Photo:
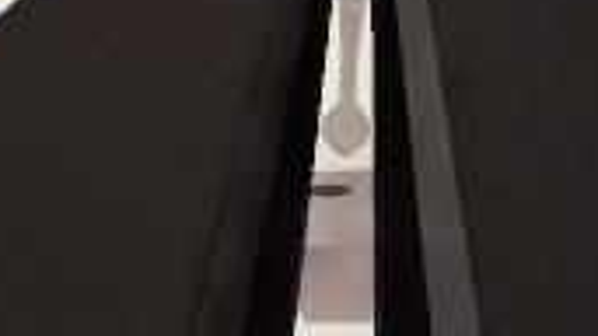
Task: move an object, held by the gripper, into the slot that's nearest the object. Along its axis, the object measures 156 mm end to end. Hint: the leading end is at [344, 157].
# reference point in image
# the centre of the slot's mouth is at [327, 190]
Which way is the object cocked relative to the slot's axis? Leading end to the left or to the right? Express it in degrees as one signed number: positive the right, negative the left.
-7

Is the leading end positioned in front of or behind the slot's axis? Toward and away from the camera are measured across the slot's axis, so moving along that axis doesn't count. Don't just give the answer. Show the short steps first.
Leading end at [344, 157], slot at [327, 190]
Gap along the axis ≈ 3.2 mm
Pushed straight in, it lands at [347, 168]
Its miss has a component of 15.9 px away from the viewer
Scale that way ≈ 5.52 px/mm
Offset = 15.9 / 5.52 = 2.9 mm
So: Behind

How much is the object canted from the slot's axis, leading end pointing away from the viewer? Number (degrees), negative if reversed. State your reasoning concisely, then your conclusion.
Leading end at [344, 157]
30 mm back along its center line: [349, 67]
If it were straight, that would be at [313, 37]
The difference has a component of 35.4 px toward the viewer
At about 5.78 px/mm, that's 35.4 / 5.78 = 6.1 mm
Its tail end leans asin(6.1 / 30) = 12° that way, so its leading end points away from the viewer
So: +12

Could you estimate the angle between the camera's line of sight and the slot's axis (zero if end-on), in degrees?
31
